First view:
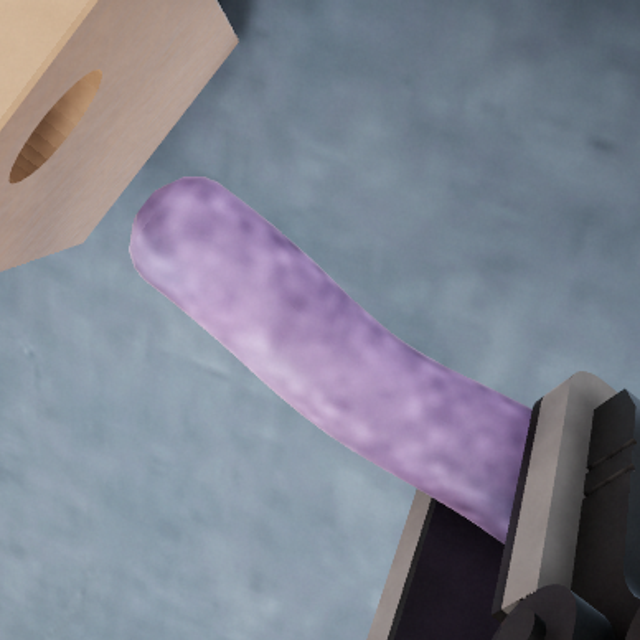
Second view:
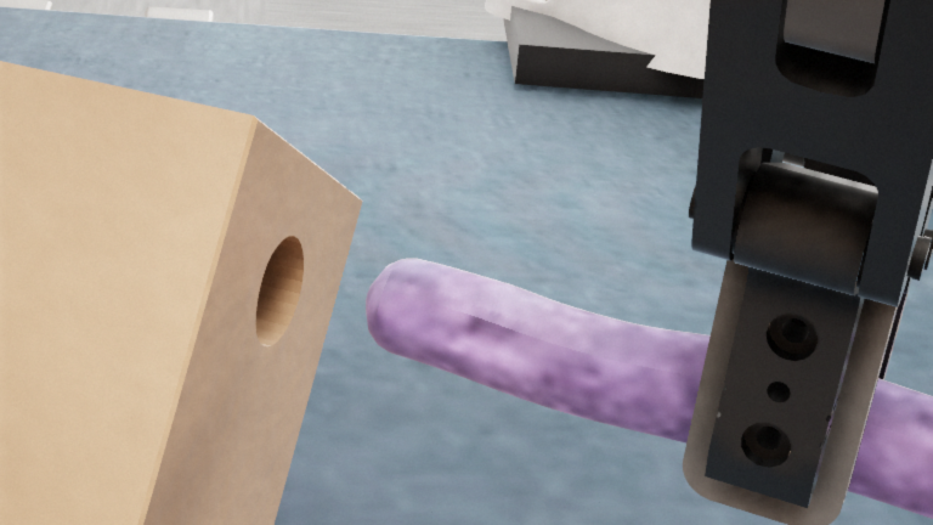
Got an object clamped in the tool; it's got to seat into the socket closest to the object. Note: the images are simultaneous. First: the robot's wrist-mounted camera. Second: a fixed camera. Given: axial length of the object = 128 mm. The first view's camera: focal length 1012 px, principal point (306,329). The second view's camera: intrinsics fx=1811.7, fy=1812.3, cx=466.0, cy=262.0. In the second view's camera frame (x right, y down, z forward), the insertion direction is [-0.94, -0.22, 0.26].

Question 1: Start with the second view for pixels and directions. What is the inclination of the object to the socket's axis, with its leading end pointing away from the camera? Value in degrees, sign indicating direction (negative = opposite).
2
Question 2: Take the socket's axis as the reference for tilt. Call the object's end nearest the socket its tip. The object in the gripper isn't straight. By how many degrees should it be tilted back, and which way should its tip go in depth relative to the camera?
2°, tip toward the camera
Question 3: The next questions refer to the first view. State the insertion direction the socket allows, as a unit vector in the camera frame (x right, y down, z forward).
[-0.78, -0.62, -0.10]
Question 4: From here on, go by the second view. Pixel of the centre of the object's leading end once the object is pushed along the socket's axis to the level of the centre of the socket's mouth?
(285,273)
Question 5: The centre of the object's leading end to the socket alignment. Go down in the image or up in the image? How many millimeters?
3 mm down
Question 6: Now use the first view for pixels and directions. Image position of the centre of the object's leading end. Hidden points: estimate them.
(146,200)
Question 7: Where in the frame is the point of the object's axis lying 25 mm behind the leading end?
(304,331)
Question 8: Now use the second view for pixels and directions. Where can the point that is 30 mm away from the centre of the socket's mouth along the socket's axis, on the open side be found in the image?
(466,336)
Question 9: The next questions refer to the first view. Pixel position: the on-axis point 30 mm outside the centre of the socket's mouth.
(250,282)
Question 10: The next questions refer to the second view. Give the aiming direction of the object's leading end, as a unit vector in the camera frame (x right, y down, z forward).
[-0.91, -0.28, 0.29]
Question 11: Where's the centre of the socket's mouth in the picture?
(280,291)
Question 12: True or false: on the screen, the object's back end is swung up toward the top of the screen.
False
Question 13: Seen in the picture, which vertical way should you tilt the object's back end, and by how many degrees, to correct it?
Up, 4°
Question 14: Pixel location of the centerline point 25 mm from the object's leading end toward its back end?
(526,343)
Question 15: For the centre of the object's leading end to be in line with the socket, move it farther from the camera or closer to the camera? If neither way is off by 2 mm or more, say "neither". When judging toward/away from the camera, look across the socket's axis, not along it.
neither
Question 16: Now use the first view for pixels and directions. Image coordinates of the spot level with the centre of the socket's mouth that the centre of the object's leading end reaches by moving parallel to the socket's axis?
(52,124)
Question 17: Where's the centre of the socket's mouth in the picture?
(56,127)
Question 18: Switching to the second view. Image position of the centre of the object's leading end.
(372,294)
